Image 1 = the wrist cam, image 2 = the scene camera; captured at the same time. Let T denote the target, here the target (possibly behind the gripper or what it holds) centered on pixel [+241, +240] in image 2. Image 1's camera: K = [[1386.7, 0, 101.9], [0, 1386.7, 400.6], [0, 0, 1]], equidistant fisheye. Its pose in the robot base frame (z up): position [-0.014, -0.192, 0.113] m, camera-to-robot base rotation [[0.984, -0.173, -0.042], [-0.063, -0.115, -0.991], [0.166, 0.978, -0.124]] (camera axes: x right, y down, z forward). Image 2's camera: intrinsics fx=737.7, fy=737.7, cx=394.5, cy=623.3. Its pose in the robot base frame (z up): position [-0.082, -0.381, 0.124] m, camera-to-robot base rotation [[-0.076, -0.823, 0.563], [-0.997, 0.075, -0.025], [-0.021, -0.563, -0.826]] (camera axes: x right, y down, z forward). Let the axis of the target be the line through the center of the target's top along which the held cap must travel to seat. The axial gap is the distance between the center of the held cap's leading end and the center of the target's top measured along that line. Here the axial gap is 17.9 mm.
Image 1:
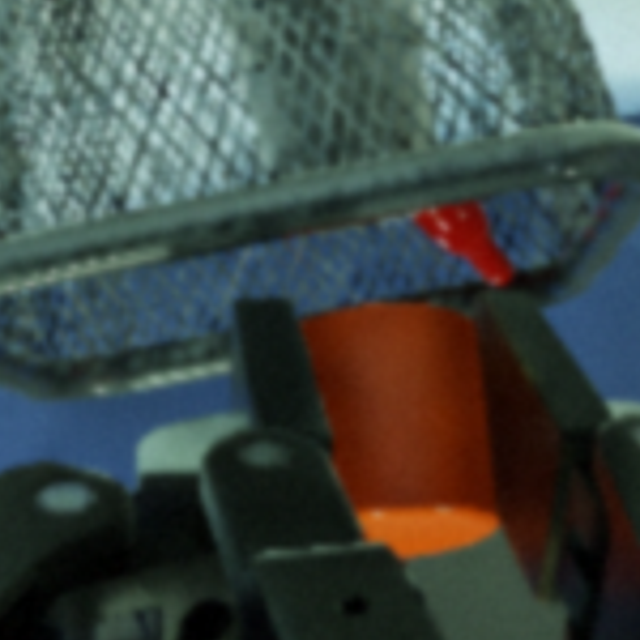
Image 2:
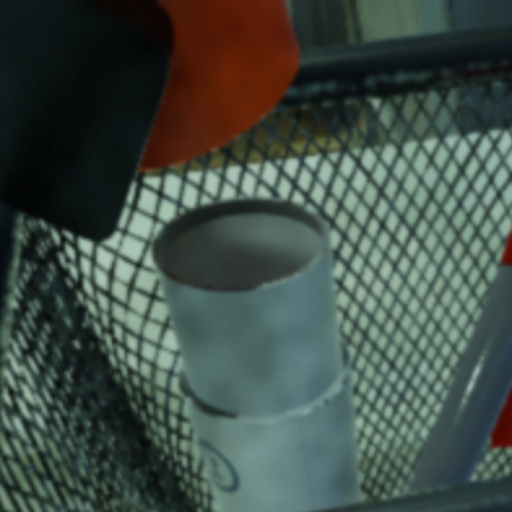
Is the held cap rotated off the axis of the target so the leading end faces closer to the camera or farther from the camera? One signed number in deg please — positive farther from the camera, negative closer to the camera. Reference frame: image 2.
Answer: 5
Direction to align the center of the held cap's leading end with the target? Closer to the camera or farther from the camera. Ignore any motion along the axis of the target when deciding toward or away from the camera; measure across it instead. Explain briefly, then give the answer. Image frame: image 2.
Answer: Image 2: leading end at (183, 92), target at (241, 240)
Image 1: leading end at (374, 343), target at (363, 210)
Let g be the gap along the axis, d the offset away from image 2's camera, and s the offset to the right in image 2
s ≈ -3.2 mm
In image 2 it looks 14.9 mm out along the axis: 0.89 g + 0.46 d + 0.01 s = 14.9
In image 1 it looks -2.0 mm across the axis (right is positive): 1.0 d - 0.01 s = -2.0
Solving: g = 17.8 mm, d = -2.0 mm
So: farther
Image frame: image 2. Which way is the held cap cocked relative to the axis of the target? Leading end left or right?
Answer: right
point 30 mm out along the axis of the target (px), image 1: (408, 435)
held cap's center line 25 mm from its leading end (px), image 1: (392, 536)
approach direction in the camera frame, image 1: [-0.17, -0.98, 0.12]
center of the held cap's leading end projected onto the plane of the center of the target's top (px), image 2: (218, 251)
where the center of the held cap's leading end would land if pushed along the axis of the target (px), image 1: (346, 207)
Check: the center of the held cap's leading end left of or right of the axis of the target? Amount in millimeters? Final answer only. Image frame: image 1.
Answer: left, 2.1 mm
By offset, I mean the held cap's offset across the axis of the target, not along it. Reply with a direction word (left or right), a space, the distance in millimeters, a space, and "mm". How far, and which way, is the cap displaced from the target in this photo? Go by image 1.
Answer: left 2.1 mm
